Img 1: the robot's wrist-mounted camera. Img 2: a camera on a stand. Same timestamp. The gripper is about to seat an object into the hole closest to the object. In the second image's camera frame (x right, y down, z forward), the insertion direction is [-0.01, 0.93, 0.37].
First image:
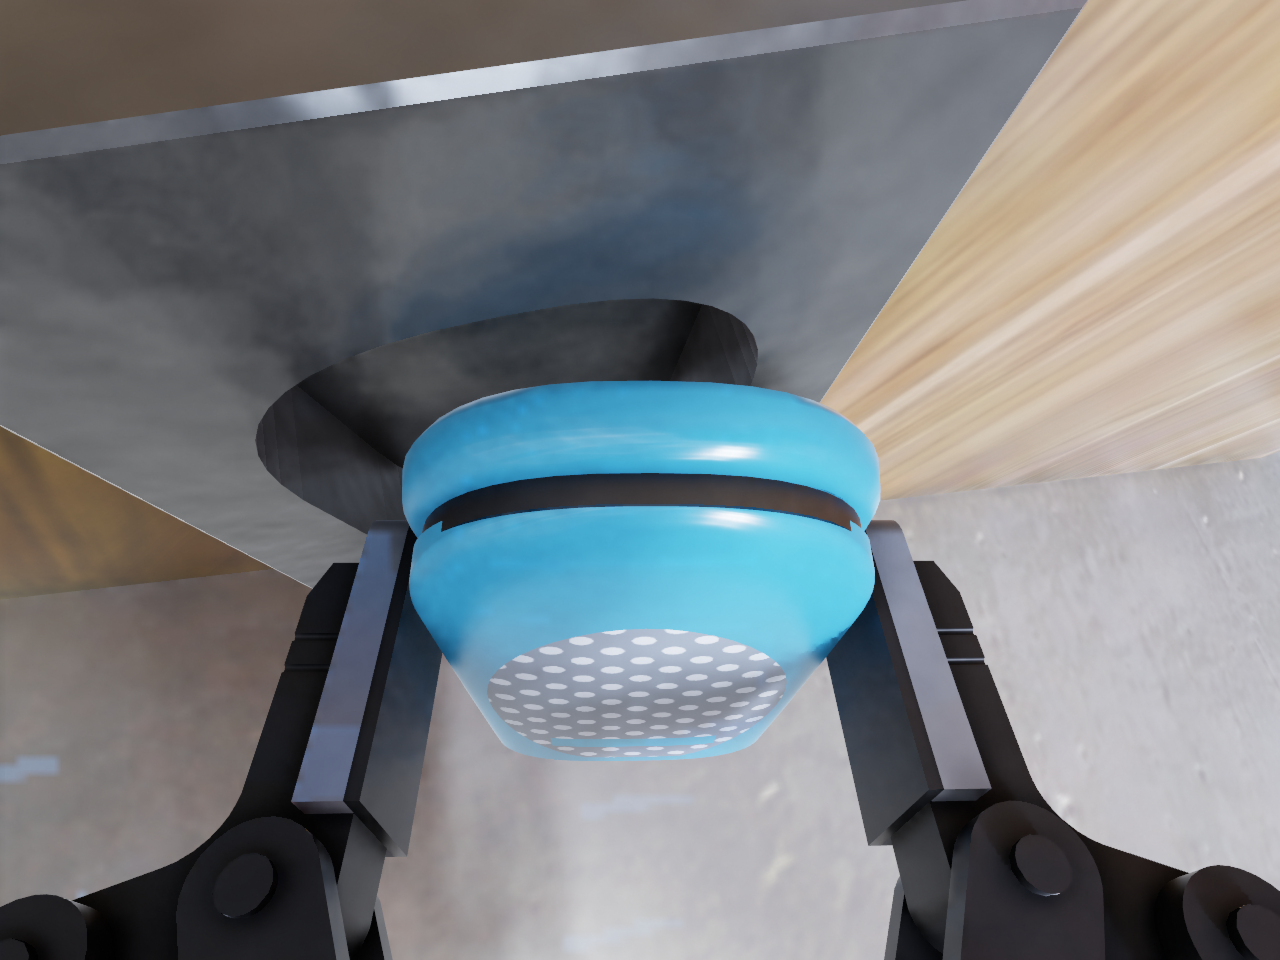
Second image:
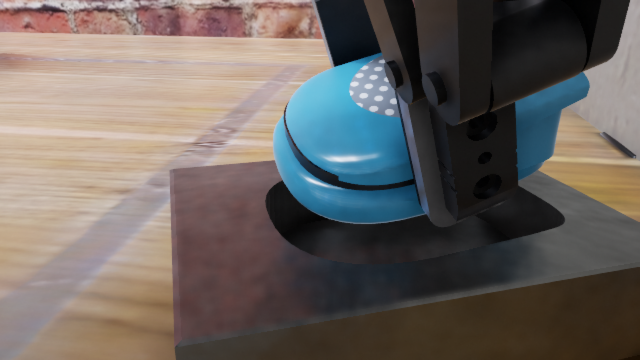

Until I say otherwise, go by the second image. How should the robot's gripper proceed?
Tilt the object's tail end 15.5 deg away from the viewer, pivoting on its leading end. Move the object 1.6 mm to the right and 13.0 mm toward the viewer. Then guide it straight in.
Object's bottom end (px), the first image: (635, 519)
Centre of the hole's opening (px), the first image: (535, 466)
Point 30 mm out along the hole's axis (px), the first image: (584, 677)
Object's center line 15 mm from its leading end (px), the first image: (637, 621)
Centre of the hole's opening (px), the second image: (404, 201)
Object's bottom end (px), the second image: (402, 152)
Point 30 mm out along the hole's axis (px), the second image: (412, 94)
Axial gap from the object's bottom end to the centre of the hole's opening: 9.9 mm
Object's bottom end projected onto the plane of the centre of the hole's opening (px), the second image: (400, 184)
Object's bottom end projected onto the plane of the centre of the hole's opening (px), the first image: (618, 458)

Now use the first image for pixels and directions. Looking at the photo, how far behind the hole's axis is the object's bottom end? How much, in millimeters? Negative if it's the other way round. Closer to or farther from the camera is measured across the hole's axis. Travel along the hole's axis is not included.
5.1

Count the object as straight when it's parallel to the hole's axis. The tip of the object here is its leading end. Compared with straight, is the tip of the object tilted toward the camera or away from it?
The tip is tilted 7.5° away from the camera.

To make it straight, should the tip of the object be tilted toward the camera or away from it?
The tip should be tilted 7.5° toward the camera.
